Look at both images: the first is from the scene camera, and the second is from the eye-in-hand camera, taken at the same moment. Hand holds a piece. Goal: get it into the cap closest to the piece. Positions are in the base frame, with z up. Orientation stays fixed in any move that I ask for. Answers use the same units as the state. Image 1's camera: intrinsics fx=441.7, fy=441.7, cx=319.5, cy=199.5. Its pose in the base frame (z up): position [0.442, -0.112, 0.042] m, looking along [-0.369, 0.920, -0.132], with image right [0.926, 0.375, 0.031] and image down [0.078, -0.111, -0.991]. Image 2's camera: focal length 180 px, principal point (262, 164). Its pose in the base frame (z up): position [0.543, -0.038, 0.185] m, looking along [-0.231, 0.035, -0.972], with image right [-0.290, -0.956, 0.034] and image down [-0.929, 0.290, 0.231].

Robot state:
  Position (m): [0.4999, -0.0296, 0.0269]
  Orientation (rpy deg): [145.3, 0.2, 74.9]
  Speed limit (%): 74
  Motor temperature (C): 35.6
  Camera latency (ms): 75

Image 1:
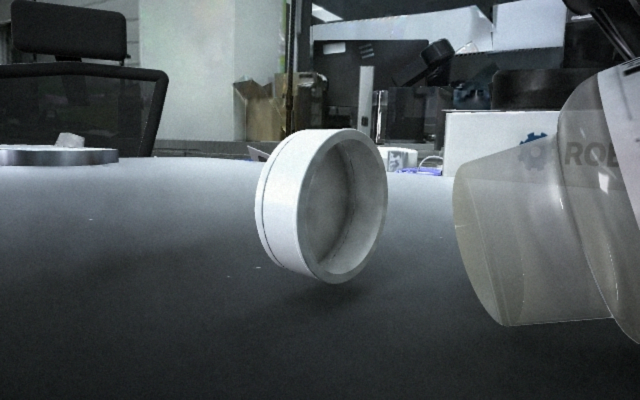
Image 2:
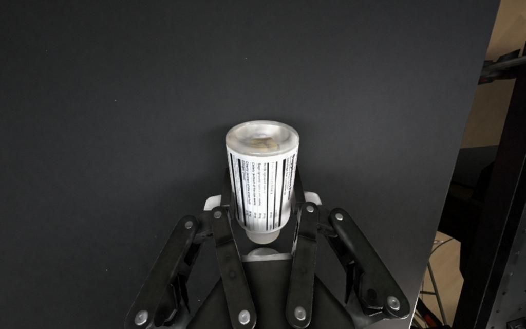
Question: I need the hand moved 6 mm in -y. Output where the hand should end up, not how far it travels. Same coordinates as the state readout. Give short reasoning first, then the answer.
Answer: Now at [0.4999, -0.0296, 0.0269]
Move by [0.0000, -0.0060, 0.0000]
x: 0.4999 + 0.0000 = 0.4999
y: -0.0296 - 0.0060 = -0.0356
z: 0.0269 + 0.0000 = 0.0269
Answer: [0.4999, -0.0356, 0.0269]
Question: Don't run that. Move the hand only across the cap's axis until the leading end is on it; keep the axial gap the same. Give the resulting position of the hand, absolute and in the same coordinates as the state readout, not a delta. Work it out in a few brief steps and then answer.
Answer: Now at [0.4999, -0.0296, 0.0269]
Move by [-0.0004, -0.0015, 0.0032]
x: 0.4999 - 0.0004 = 0.4995
y: -0.0296 - 0.0015 = -0.0311
z: 0.0269 + 0.0032 = 0.0301
Answer: [0.4995, -0.0311, 0.0301]
